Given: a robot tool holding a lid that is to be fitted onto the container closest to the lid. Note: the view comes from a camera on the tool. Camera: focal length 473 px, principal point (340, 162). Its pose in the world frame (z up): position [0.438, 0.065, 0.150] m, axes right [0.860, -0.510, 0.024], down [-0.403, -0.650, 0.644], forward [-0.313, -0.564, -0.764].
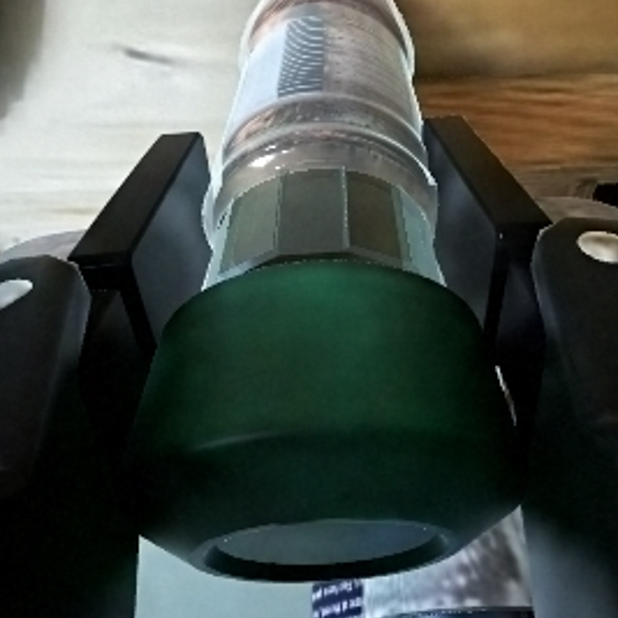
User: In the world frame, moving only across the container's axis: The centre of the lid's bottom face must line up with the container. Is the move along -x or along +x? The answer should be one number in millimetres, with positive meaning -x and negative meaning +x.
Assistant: 1.9
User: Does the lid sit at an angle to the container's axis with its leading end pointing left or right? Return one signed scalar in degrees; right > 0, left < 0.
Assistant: -1
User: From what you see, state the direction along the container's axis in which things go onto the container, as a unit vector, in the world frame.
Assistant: [0.00, 0.00, -1.00]
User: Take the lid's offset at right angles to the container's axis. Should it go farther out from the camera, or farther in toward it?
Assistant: Farther out from the camera, 3.7 mm.
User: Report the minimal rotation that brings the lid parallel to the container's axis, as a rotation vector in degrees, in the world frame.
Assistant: [-1, -1, 0]
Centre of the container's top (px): (324, 322)
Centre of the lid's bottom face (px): (323, 358)
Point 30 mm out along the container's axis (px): (323, 608)
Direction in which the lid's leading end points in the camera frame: [-0.05, -0.64, 0.76]
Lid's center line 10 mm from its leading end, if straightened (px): (322, 445)
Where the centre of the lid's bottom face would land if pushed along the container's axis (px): (323, 307)
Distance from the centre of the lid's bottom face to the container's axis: 3.7 mm
